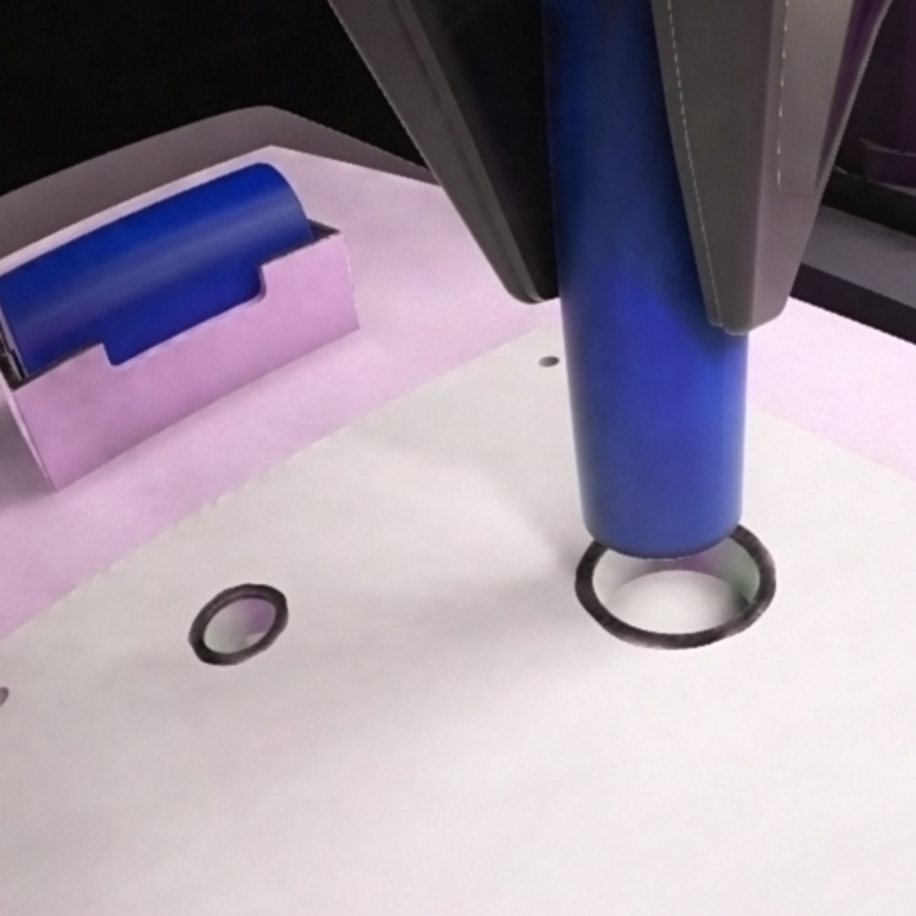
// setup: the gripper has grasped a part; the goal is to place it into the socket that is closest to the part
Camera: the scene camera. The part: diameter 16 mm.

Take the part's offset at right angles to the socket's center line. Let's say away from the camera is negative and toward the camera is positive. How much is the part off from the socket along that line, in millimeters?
+1.7 mm
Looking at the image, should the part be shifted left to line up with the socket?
No
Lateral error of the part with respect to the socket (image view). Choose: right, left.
Left
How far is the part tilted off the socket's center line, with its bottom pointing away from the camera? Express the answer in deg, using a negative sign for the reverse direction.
+1
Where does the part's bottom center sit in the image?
x=662, y=509
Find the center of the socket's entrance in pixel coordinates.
x=676, y=573
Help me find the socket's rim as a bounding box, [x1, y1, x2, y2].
[592, 520, 759, 633]
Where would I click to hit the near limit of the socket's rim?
x=678, y=634
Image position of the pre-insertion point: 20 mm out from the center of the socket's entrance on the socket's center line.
x=674, y=415
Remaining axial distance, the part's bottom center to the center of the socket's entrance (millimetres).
10.1 mm
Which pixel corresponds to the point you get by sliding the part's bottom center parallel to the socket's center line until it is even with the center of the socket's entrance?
x=664, y=584
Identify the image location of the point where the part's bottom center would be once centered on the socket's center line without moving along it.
x=675, y=498
